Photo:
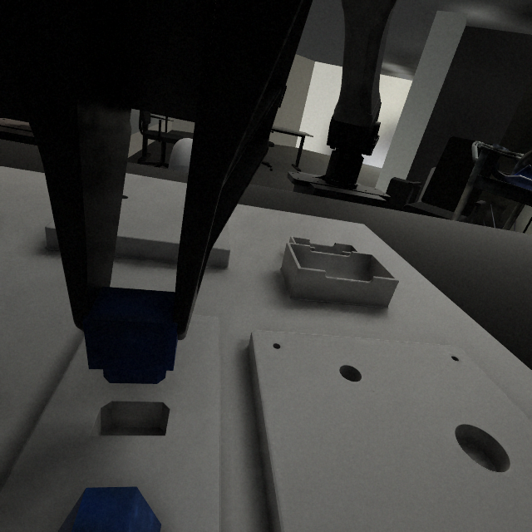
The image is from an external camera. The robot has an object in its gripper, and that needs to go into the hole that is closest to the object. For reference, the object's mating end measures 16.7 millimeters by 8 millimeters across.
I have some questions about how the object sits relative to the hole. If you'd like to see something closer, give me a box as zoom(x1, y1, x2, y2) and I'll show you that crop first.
zoom(0, 220, 240, 460)
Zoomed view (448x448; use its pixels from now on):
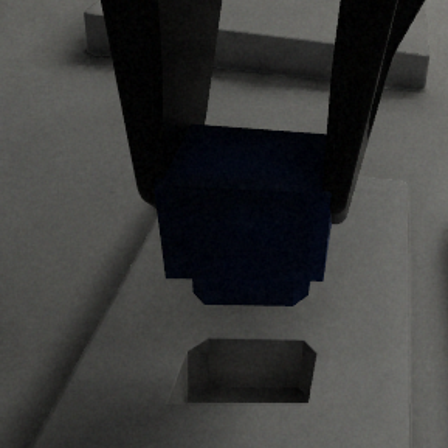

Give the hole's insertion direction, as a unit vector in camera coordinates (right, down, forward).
[-0.20, 0.88, 0.43]

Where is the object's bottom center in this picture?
(254, 284)

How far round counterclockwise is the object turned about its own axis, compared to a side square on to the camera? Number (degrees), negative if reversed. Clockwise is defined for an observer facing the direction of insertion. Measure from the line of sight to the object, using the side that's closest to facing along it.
-11

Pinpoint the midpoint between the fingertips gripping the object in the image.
(258, 212)

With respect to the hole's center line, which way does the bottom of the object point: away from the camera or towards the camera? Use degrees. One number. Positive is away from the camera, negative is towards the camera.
+6

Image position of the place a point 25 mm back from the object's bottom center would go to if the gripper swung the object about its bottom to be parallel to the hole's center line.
(259, 148)

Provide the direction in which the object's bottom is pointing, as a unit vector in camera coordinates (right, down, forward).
[-0.21, 0.82, 0.53]

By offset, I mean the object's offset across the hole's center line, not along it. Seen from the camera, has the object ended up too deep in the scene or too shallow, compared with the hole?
Too deep

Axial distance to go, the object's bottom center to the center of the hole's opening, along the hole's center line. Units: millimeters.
14.5 mm

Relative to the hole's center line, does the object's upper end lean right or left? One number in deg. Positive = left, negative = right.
+1

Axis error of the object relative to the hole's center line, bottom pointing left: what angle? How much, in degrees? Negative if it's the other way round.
-1

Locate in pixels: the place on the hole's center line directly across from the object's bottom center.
(250, 303)

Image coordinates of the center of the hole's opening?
(248, 369)
